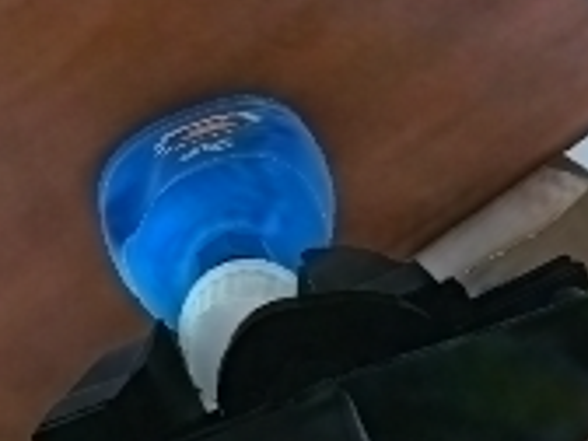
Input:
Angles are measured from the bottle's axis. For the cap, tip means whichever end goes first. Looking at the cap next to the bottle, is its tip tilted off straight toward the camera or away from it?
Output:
Its tip is tilted off away from the camera.

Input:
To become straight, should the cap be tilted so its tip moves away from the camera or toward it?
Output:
It should be tilted so its tip moves toward the camera.

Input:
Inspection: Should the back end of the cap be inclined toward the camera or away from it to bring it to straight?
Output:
The back end should be inclined 12° away from the camera.

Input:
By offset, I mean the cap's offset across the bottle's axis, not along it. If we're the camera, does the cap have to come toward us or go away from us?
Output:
away from us
